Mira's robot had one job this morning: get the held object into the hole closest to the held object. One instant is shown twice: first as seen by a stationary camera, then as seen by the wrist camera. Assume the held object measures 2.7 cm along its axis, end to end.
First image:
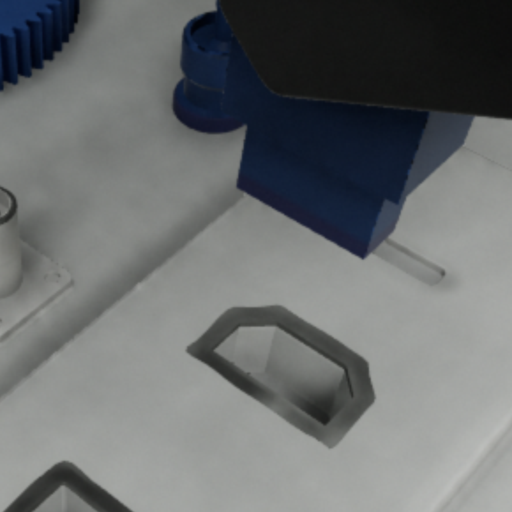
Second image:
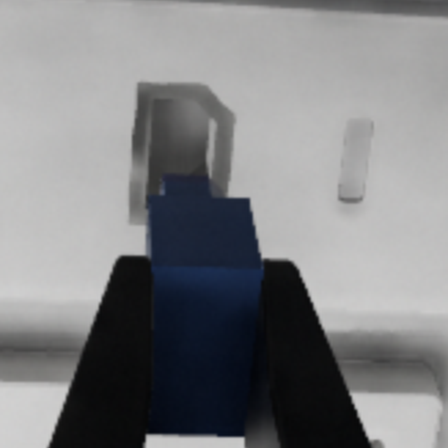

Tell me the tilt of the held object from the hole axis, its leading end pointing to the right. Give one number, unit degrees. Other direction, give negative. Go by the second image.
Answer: 0
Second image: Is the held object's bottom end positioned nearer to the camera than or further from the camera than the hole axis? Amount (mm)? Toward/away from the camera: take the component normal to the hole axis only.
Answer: Nearer, 2 mm
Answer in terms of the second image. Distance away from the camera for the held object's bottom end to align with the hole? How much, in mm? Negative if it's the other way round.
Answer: 2
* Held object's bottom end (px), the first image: (318, 203)
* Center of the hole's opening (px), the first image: (289, 364)
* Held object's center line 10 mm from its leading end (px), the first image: (338, 129)
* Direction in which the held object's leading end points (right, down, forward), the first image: [0.02, 0.57, 0.82]
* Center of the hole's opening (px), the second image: (181, 156)
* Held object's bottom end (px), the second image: (188, 233)
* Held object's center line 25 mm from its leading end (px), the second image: (200, 344)
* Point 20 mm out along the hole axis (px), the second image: (186, 218)
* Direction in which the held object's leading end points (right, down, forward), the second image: [-0.08, -0.28, 0.96]
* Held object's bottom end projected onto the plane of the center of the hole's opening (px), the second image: (181, 146)
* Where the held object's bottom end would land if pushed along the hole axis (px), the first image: (278, 358)
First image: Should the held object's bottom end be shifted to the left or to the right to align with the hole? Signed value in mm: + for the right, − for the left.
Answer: 2
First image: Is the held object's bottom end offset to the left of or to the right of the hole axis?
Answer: Left
